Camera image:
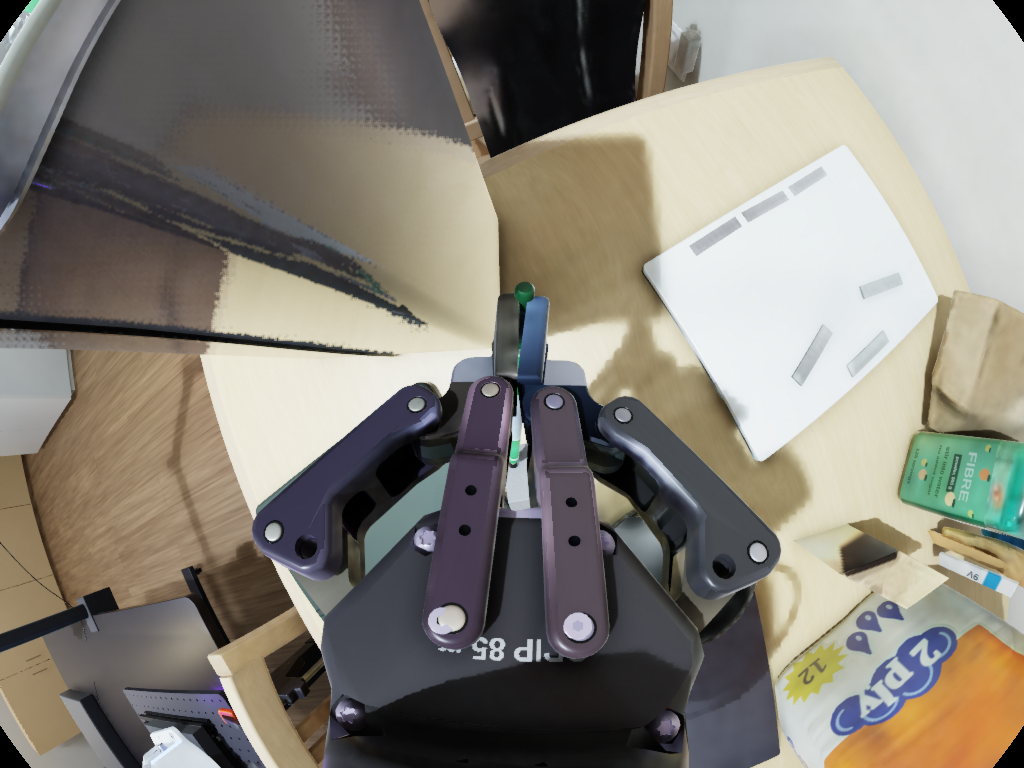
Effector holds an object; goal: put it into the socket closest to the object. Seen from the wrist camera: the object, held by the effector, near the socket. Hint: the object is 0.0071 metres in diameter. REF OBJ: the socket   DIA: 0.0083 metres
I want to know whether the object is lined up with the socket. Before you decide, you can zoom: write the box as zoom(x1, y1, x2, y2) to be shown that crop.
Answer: zoom(460, 400, 560, 500)
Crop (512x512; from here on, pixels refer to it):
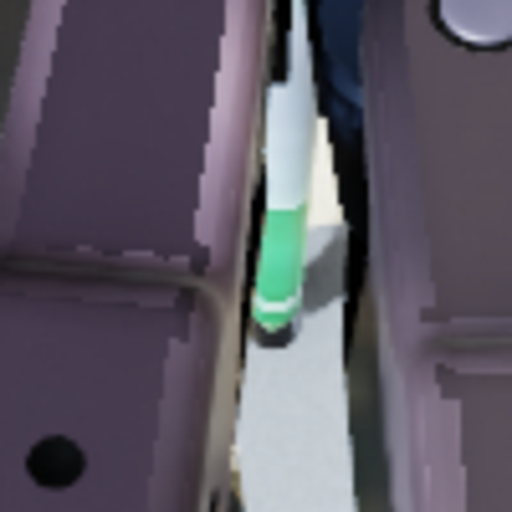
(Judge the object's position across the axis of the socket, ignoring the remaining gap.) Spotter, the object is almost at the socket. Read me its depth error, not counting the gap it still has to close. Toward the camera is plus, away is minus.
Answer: +1.8 mm
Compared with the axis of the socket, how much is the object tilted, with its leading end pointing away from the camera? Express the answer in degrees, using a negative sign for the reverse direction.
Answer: +7
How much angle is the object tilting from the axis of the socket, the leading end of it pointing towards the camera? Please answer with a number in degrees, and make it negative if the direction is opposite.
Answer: -7
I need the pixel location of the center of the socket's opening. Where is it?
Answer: x=273, y=322
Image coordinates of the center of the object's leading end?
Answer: x=271, y=326
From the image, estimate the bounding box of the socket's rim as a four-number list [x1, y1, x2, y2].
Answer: [244, 294, 303, 349]
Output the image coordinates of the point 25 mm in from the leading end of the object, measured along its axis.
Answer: x=275, y=269
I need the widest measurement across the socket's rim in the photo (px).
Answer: 59
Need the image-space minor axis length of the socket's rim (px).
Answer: 54
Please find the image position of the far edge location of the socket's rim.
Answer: x=266, y=296
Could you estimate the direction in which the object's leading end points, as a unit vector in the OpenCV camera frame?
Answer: [-0.02, 0.47, 0.88]
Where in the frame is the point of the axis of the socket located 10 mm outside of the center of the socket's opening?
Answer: x=265, y=294
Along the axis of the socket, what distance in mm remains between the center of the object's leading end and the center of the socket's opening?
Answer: 3.0 mm
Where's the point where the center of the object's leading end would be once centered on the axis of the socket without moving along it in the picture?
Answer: x=271, y=314
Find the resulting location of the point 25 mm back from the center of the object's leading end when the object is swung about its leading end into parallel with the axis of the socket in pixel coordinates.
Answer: x=250, y=252
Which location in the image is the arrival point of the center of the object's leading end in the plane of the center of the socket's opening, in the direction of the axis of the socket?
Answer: x=274, y=334
